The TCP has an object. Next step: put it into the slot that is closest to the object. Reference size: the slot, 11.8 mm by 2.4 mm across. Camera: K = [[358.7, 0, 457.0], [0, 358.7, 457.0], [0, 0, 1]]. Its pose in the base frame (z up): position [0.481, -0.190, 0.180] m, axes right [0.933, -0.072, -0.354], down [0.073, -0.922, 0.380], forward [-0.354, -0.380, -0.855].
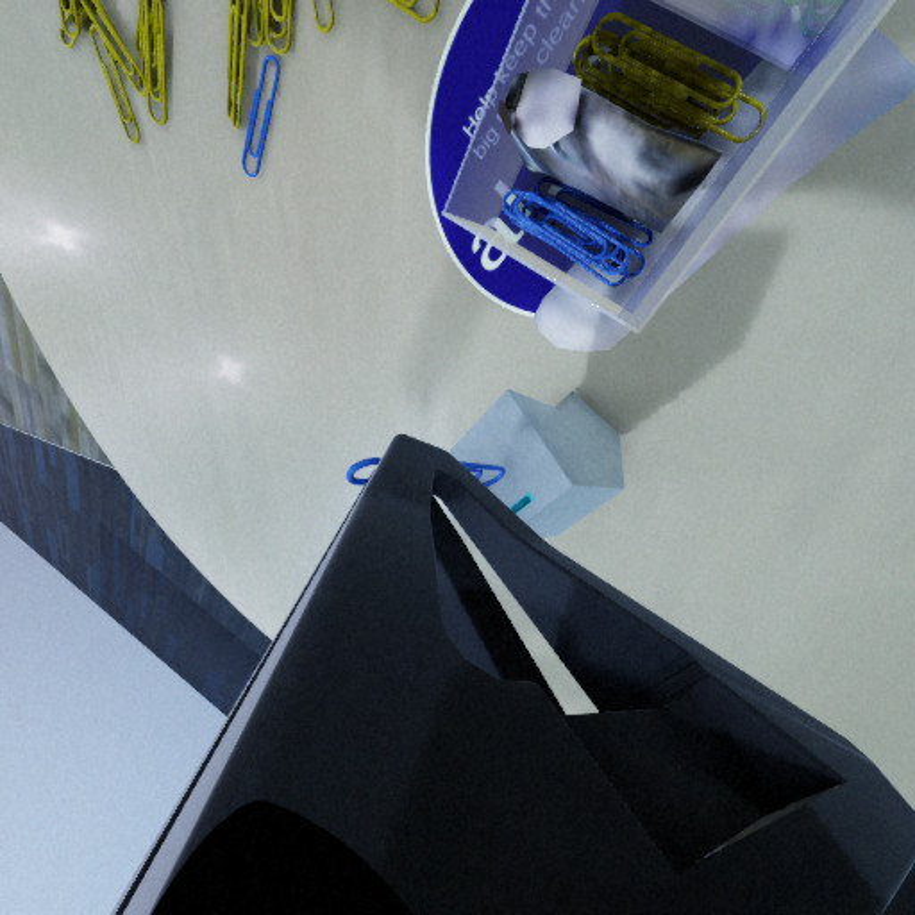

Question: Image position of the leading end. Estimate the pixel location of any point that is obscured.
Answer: x=499, y=478

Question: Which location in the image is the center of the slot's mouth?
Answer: x=515, y=508

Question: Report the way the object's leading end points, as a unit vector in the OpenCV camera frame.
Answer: [0.68, 0.08, 0.73]

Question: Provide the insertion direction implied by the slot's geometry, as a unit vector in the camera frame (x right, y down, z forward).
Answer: [0.68, 0.09, 0.72]

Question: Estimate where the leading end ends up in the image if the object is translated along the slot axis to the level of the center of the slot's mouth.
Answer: x=504, y=478

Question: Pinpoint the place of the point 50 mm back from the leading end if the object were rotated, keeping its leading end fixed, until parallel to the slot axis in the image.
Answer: x=352, y=466

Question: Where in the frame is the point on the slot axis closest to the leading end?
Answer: x=510, y=508

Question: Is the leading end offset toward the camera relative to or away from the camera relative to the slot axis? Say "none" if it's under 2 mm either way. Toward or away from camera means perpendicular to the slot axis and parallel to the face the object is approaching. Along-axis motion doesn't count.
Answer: Away

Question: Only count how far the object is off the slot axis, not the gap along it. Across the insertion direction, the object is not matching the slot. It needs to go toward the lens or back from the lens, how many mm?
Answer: Toward the lens, 4.3 mm.

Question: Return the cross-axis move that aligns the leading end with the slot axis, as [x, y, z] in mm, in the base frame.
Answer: [4.6, -6.9, 5.6]

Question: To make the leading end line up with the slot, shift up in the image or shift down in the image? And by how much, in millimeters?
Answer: Down, 9.1 mm

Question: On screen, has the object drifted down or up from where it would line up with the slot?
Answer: Up

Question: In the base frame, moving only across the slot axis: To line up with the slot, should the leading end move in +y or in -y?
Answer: -y

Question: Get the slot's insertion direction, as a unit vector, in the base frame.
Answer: [0.39, -0.41, -0.83]

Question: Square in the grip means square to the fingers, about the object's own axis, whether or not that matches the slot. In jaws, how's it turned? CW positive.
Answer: +11.7°

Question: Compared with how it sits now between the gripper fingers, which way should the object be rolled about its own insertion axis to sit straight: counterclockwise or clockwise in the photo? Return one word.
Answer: counterclockwise

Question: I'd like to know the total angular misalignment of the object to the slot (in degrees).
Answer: 0.6°
